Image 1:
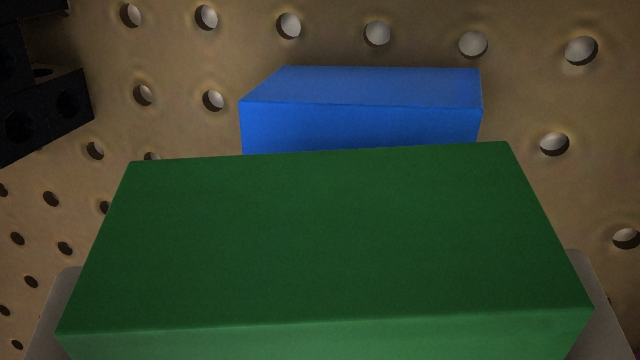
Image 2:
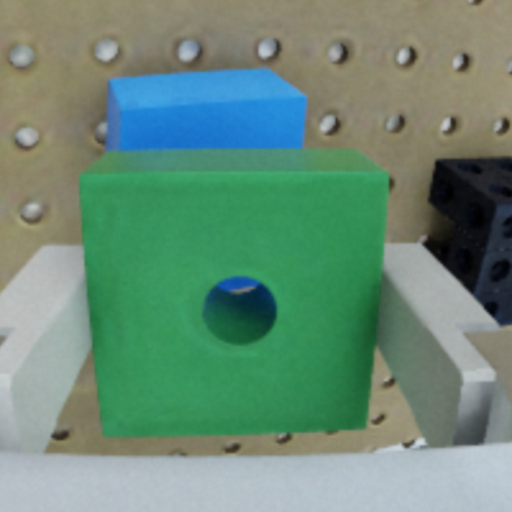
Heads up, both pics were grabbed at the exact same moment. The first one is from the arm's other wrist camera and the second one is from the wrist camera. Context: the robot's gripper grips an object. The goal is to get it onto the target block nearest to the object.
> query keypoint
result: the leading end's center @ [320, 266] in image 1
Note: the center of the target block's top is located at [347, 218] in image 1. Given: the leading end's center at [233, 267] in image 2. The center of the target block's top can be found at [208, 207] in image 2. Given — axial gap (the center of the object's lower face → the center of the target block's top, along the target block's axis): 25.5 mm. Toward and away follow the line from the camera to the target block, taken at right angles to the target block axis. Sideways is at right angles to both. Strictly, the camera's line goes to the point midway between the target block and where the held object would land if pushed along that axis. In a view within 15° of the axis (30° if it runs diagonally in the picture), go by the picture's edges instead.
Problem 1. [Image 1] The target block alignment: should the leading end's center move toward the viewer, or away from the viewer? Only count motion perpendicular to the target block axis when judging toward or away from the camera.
away
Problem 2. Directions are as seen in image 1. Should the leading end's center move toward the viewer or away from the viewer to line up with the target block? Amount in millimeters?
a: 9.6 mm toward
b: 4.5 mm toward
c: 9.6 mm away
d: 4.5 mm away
d
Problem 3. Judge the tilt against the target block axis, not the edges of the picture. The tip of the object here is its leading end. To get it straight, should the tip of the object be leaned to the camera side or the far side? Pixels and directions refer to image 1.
Lean it 8° to the far side.
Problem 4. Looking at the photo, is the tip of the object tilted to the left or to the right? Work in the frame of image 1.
To the left.
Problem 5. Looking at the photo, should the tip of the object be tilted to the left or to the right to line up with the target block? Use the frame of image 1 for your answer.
To the right.
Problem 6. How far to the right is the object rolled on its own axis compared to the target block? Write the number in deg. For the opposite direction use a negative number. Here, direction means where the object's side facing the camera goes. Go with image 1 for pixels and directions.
0
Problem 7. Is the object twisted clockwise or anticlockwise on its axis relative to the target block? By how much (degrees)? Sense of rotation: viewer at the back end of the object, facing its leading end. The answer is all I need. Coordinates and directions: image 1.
0°
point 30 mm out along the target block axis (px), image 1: [314, 299]
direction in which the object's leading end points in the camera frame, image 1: [-0.02, -0.66, 0.75]
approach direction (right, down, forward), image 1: [0.26, -0.46, 0.85]
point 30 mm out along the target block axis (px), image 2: [239, 260]
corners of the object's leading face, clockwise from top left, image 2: [106, 150], [358, 149], [346, 371], [121, 373]
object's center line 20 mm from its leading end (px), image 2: [234, 296]
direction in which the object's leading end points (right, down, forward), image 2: [-0.04, -0.34, 0.94]
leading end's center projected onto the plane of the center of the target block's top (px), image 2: [207, 222]
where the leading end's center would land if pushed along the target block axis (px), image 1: [347, 202]
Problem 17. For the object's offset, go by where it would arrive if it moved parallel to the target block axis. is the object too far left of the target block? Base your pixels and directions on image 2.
yes
